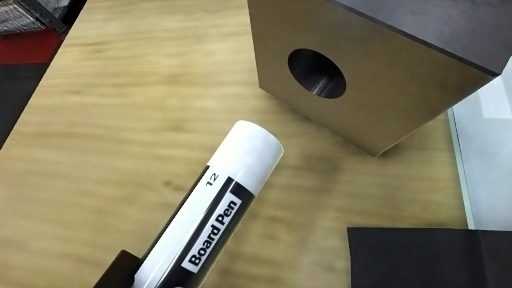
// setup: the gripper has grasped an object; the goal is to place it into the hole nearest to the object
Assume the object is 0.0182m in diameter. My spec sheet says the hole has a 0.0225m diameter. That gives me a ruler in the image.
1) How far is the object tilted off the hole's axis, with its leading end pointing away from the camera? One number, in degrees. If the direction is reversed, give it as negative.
6

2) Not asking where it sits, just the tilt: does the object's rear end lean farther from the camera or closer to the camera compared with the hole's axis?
closer

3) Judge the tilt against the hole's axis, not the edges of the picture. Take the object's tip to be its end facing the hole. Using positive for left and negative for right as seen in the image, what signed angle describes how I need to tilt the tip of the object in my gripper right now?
-4°

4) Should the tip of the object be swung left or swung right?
It should be swung right.

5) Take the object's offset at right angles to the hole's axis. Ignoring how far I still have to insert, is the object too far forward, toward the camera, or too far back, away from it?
It's too far back.

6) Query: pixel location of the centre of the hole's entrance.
(315, 75)

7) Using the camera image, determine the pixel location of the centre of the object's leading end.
(260, 137)

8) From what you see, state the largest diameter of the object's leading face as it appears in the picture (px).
56 px

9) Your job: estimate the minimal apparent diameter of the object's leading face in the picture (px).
19 px

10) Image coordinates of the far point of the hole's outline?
(305, 88)

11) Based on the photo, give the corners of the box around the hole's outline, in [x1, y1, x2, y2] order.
[287, 48, 346, 98]

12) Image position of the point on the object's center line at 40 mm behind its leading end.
(184, 251)

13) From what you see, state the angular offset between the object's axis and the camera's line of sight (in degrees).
71°

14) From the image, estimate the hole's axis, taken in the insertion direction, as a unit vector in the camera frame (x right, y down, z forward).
[0.60, -0.78, 0.20]

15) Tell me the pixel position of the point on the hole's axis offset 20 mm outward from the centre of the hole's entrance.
(281, 120)

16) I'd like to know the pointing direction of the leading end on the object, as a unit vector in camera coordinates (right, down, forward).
[0.53, -0.80, 0.30]

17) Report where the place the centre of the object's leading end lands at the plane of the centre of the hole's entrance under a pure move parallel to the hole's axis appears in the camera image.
(307, 74)

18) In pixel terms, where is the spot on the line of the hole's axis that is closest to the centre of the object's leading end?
(266, 140)

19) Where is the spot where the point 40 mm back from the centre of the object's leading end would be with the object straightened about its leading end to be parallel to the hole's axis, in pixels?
(179, 243)
